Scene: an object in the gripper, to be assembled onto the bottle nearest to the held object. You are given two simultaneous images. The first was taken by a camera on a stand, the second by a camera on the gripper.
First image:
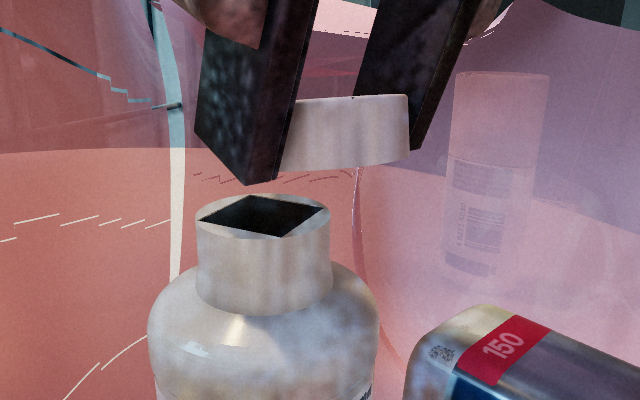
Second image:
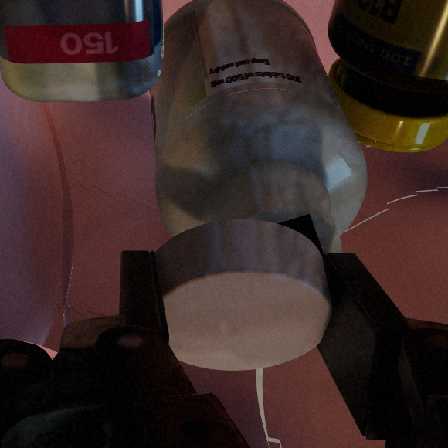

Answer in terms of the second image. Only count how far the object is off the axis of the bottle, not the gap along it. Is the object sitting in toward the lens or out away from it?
in

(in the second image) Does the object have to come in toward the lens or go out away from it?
out

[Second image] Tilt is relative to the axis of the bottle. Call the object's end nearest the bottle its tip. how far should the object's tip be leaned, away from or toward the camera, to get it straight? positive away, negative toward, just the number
+8°

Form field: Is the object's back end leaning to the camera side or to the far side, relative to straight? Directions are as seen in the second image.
The back end leans 8° to the far side.

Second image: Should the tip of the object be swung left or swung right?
It should be swung left.

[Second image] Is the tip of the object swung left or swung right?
It's swung right.

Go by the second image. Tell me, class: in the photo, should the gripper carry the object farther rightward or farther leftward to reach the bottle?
It should carry it farther rightward.

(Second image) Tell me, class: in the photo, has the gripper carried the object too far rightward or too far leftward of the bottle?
It has carried it too far leftward.

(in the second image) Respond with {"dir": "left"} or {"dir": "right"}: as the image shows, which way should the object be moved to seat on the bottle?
{"dir": "right"}
